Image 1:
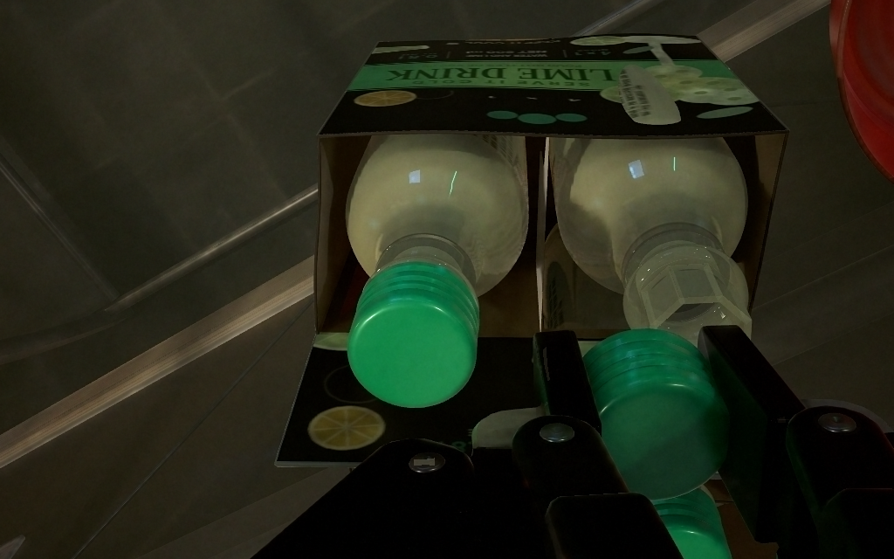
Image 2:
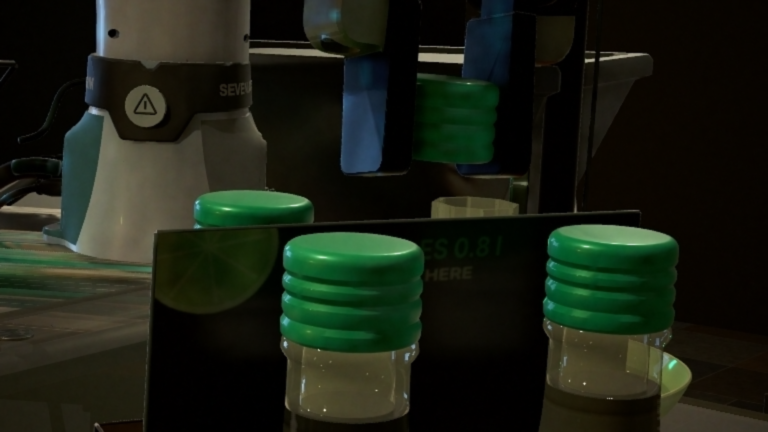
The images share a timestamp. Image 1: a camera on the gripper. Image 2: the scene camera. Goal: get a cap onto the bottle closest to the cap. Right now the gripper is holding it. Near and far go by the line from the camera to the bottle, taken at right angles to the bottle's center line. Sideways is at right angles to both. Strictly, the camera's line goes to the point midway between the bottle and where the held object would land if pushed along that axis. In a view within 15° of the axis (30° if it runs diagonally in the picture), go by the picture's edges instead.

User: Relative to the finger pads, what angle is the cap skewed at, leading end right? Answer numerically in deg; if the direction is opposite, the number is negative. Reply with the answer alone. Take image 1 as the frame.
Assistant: 0
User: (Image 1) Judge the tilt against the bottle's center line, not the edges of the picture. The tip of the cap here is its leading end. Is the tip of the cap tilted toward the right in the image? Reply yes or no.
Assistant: no
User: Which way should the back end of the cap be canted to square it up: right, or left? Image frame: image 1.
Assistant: It should be canted left.
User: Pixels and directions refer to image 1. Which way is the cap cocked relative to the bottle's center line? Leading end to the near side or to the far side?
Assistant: Near side
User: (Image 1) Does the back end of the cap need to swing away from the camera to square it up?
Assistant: No
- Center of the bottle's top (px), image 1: (700, 340)
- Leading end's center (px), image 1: (639, 386)
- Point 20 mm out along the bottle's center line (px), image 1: (721, 399)
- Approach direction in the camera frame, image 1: [0.06, -0.44, 0.89]
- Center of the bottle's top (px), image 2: (475, 203)
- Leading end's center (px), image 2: (435, 156)
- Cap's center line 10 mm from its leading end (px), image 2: (439, 111)
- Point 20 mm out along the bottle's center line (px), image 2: (480, 116)
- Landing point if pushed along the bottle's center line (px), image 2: (432, 206)
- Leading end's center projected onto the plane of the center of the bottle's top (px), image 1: (631, 354)
